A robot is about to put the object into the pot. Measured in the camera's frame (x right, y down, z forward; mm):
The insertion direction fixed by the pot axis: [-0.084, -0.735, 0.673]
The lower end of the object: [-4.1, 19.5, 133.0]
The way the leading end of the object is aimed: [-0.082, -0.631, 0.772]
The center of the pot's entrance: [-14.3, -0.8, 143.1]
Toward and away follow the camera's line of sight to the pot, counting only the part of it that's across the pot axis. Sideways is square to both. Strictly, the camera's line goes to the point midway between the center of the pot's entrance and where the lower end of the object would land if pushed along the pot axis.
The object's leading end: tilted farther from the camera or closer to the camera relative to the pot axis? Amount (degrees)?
8.3° farther
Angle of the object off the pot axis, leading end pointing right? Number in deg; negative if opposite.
0.2
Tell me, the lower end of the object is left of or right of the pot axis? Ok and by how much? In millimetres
8.4 mm right
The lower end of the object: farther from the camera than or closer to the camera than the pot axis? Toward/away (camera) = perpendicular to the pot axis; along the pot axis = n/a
Farther
